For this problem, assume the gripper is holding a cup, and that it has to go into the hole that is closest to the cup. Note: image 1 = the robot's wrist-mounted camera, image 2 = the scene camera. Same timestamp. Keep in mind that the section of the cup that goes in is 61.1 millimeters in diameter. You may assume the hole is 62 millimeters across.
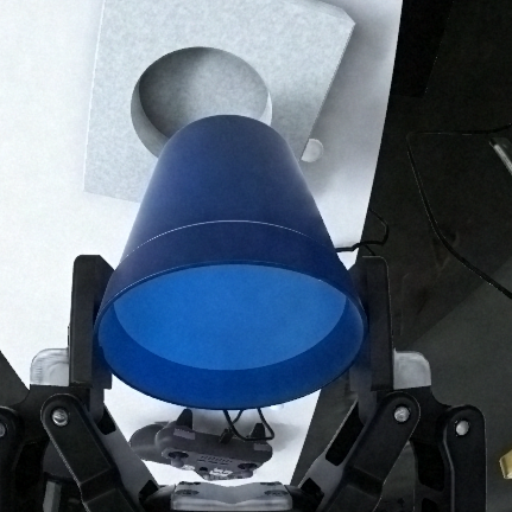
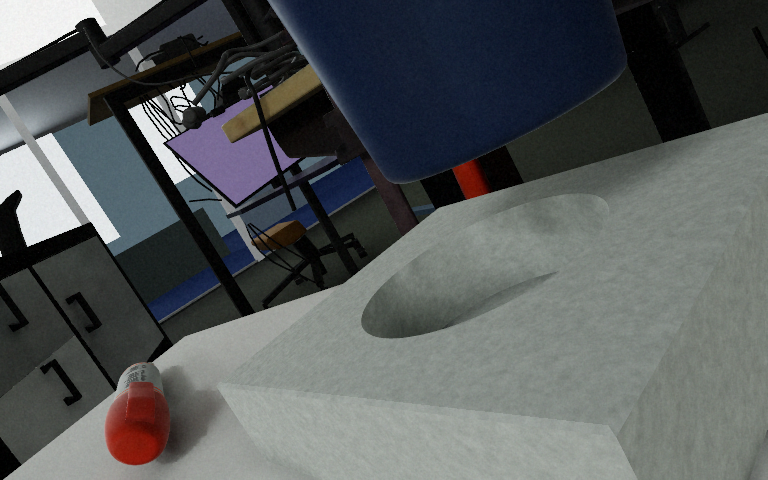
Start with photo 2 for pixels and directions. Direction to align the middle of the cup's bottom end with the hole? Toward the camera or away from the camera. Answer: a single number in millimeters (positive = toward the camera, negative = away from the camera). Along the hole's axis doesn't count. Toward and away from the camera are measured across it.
+3
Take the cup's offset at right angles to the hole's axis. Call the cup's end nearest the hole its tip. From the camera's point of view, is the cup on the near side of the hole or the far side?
The far side.
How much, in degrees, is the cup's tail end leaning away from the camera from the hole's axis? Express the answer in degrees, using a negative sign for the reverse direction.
+1
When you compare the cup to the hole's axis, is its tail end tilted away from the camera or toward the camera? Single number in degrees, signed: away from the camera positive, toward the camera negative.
+1
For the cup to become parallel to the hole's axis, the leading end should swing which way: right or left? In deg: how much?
right, 1°
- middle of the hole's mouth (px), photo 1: [200, 113]
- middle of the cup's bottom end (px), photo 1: [226, 173]
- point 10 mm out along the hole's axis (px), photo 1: [199, 124]
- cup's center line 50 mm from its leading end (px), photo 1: [228, 263]
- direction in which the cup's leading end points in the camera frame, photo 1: [-0.02, -0.63, 0.78]
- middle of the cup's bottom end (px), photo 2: [502, 127]
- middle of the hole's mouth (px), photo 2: [476, 259]
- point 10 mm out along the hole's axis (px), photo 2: [457, 222]
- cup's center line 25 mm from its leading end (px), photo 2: [453, 23]
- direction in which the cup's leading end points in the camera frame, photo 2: [0.46, 0.86, 0.20]
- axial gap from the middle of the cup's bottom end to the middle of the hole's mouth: 24 mm
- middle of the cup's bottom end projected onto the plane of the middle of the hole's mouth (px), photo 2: [547, 220]
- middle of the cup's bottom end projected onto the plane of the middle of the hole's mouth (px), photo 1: [227, 142]
